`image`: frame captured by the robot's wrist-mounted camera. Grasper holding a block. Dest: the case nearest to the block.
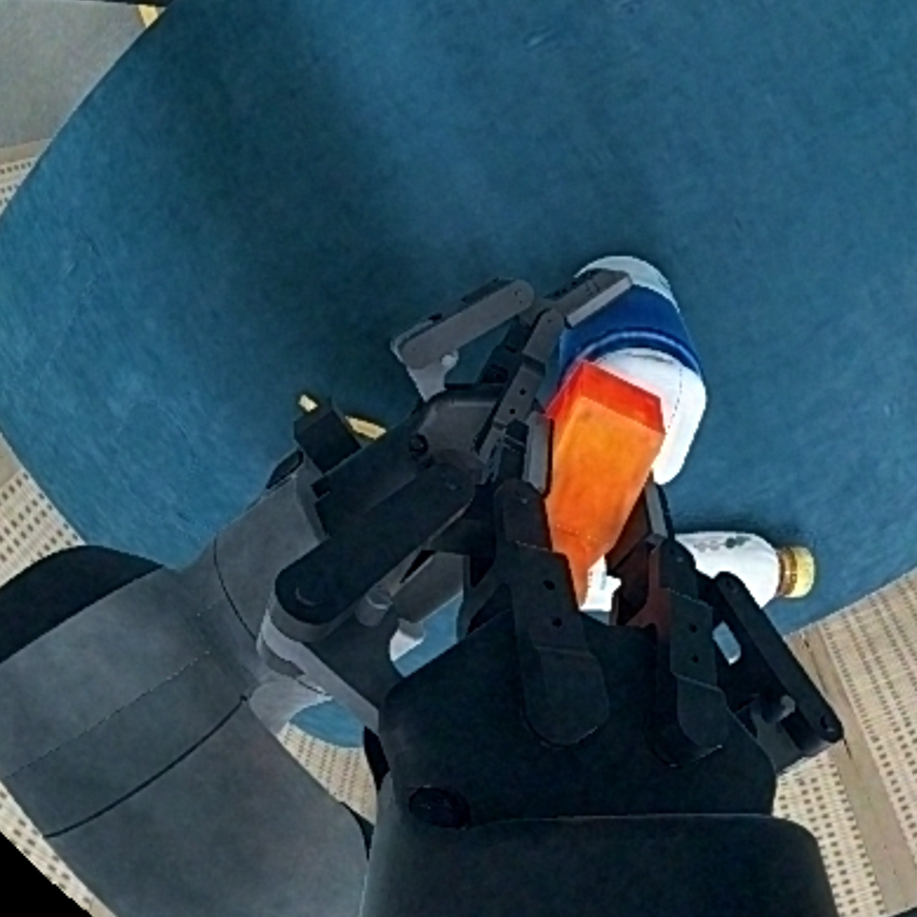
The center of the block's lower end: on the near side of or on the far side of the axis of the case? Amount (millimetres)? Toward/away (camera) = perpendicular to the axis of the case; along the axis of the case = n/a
10.6 mm to the near side

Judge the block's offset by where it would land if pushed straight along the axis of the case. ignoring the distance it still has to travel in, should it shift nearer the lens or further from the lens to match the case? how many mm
further from the lens, 10.6 mm

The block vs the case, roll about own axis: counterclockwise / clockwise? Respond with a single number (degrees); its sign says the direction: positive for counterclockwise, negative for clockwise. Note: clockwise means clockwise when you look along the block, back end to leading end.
-17

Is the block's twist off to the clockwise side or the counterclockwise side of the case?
clockwise

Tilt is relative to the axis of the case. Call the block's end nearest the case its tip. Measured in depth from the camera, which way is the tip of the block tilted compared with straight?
Toward the camera

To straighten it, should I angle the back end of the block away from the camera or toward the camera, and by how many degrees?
Toward the camera, 5 degrees

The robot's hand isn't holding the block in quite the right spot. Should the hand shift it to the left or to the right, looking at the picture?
It should shift it to the right.

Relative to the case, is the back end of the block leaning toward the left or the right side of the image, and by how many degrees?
Toward the left side, 4 degrees

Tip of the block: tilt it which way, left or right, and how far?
4° to the left

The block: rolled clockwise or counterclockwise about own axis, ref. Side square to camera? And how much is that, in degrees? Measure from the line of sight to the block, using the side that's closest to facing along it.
28 degrees clockwise

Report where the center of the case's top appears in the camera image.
(641, 439)

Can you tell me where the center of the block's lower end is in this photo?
(575, 440)

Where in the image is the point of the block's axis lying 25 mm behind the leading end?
(572, 492)

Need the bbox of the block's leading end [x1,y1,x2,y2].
[498, 358, 661, 507]

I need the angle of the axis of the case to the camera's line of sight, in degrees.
36

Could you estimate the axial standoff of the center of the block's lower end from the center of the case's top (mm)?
10.7

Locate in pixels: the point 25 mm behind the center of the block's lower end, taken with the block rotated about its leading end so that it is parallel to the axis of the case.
(577, 487)

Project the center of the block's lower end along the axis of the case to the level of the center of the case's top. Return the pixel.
(574, 423)

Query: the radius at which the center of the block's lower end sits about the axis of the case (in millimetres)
25.6
